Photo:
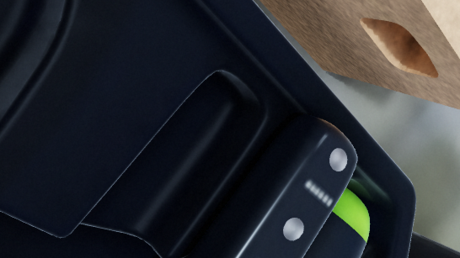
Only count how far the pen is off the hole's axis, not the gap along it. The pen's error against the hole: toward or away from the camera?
Away
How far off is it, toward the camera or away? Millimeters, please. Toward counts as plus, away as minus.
-2.5 mm
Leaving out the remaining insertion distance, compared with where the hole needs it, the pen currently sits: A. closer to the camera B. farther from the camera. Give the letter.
B
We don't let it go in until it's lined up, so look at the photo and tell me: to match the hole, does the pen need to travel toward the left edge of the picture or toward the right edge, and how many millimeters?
Toward the right edge, 1.9 mm
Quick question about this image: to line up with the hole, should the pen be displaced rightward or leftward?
It should be displaced rightward.
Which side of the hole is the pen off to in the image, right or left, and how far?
Left, 1.9 mm
